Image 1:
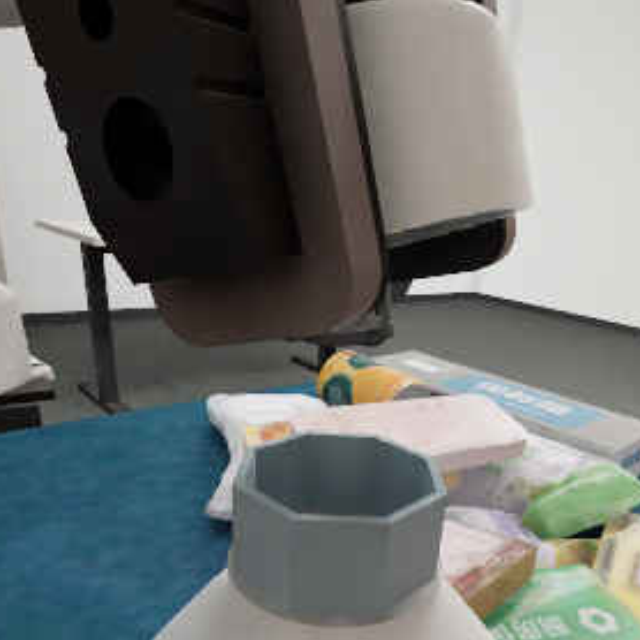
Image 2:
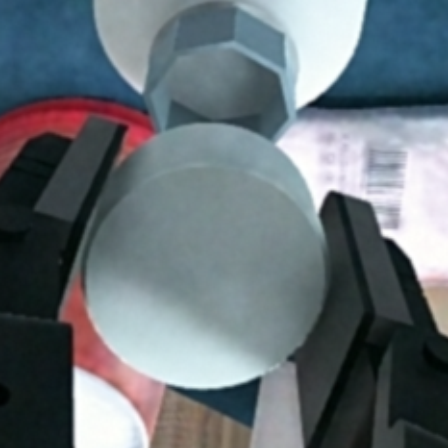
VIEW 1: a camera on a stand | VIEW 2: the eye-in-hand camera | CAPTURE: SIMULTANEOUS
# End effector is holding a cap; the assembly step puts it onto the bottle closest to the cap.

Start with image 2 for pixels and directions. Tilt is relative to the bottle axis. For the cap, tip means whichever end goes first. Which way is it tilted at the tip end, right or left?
left
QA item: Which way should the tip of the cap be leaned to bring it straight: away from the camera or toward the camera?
The tip should be leaned 19.2° toward the camera.
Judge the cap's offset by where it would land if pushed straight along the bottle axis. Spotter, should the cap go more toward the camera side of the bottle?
Yes
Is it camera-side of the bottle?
No.
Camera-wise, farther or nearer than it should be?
Farther
